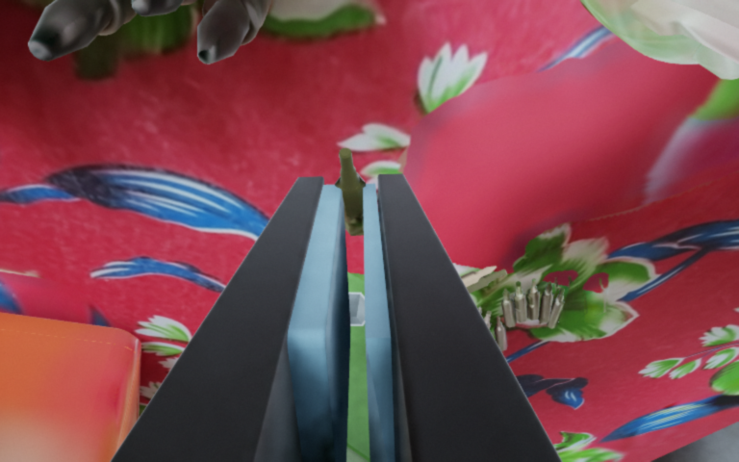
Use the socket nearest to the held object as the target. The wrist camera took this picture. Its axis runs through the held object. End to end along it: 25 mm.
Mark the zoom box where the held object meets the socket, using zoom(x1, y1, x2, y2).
zoom(160, 80, 500, 420)
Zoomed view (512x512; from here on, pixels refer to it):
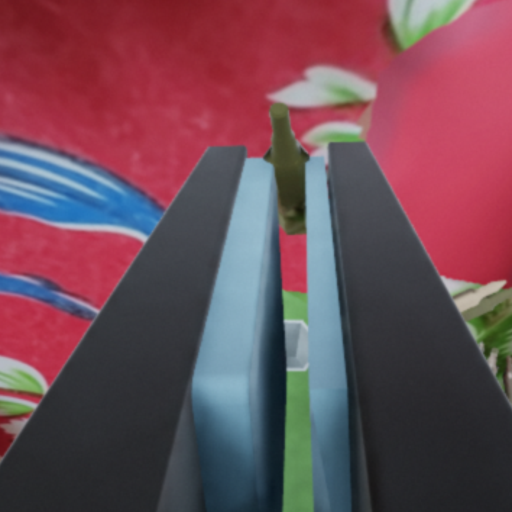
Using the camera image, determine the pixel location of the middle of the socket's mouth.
[286, 344]
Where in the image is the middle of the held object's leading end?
[296, 222]
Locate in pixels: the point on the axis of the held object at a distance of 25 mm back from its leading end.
[278, 108]
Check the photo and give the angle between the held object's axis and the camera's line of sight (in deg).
25°
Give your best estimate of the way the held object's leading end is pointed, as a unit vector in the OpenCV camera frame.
[0.04, 0.40, 0.91]
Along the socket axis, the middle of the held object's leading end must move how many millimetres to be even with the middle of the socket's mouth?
31.7 mm
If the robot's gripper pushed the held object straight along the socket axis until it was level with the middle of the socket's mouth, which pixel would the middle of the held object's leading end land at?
[285, 328]
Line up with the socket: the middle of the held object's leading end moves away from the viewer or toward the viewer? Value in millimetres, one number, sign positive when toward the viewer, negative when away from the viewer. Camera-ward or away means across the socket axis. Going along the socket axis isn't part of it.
2.9
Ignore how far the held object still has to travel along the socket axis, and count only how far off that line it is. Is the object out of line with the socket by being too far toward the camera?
No
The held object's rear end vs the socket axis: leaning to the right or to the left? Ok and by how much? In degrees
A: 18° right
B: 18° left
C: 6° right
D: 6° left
D
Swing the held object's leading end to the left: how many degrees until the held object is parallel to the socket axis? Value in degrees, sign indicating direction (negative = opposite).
6
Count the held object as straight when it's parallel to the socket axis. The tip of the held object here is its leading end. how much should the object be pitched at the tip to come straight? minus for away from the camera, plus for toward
+10°
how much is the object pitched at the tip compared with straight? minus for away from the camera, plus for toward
-10°
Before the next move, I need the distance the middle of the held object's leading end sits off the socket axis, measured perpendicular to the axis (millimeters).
3.0 mm
